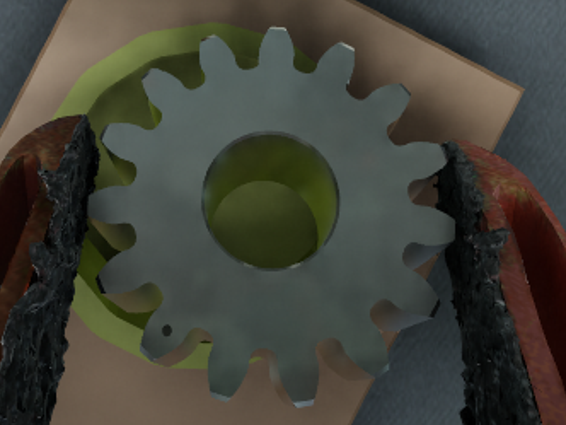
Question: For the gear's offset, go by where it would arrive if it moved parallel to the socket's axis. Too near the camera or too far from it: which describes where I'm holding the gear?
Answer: Too far from it.

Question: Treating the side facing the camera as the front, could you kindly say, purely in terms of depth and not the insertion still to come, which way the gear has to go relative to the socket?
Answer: Toward the front

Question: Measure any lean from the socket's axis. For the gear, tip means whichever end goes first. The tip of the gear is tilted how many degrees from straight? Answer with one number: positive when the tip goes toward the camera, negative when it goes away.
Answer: -28°

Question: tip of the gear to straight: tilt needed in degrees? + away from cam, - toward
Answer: -28°

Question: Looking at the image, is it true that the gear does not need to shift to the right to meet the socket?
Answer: Yes
